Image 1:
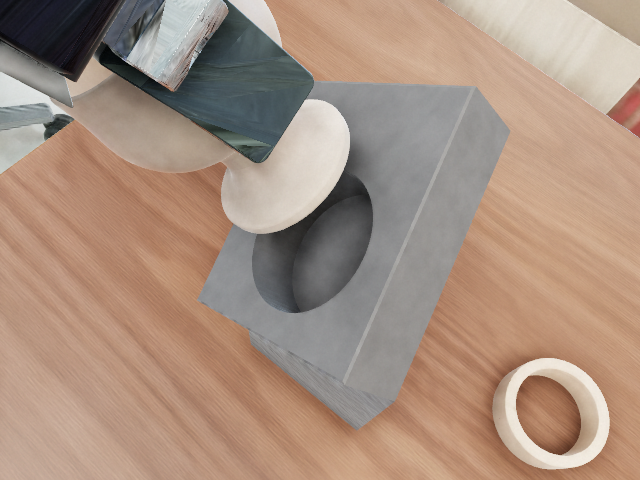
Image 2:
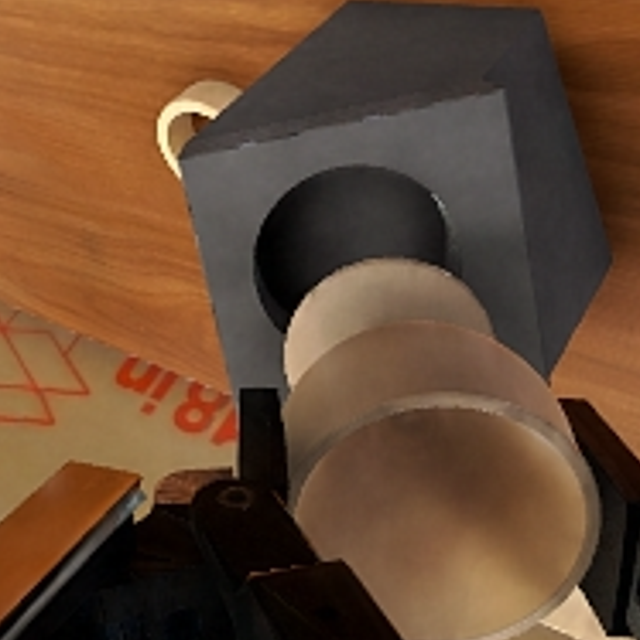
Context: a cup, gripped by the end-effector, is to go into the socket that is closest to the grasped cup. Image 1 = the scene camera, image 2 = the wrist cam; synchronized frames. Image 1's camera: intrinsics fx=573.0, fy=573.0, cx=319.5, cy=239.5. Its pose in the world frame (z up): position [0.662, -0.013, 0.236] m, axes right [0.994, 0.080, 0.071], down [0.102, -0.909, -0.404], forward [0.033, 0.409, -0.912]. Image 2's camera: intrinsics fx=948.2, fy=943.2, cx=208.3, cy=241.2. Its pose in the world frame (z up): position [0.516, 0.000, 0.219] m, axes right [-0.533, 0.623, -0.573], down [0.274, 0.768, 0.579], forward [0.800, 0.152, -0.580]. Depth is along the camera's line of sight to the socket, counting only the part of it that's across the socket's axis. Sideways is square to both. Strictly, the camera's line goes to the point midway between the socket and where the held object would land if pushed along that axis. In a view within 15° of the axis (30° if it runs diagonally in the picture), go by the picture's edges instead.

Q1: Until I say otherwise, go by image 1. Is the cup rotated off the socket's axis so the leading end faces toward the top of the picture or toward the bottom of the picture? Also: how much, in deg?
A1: Down, 6.9°
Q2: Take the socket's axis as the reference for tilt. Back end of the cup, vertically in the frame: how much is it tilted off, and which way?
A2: 6.9°, up
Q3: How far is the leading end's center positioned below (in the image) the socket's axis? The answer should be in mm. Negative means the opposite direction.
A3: -13.0
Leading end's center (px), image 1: (288, 169)
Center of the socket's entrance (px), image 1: (308, 237)
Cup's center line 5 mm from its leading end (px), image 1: (277, 159)
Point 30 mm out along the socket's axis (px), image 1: (232, 193)
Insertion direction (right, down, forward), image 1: [0.62, 0.37, 0.70]
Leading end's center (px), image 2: (386, 349)
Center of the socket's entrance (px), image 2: (357, 266)
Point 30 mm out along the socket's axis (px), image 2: (371, 310)
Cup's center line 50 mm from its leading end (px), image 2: (429, 500)
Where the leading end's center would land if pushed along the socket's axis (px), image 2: (378, 324)
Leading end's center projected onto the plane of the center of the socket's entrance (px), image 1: (322, 193)
